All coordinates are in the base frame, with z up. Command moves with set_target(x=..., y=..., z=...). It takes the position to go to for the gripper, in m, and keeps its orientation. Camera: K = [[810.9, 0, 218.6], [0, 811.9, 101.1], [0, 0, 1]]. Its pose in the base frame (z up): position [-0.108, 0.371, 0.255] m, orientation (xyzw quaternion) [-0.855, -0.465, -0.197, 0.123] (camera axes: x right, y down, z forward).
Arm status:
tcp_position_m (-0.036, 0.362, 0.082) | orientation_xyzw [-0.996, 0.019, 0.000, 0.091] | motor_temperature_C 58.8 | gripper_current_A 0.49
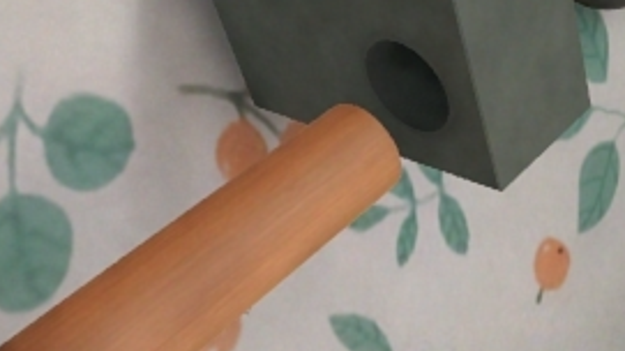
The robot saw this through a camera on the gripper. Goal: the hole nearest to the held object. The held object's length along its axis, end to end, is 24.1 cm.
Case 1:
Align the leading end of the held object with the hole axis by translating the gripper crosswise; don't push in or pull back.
set_target(x=-0.044, y=0.362, z=0.088)
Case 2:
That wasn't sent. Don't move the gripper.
set_target(x=-0.036, y=0.362, z=0.082)
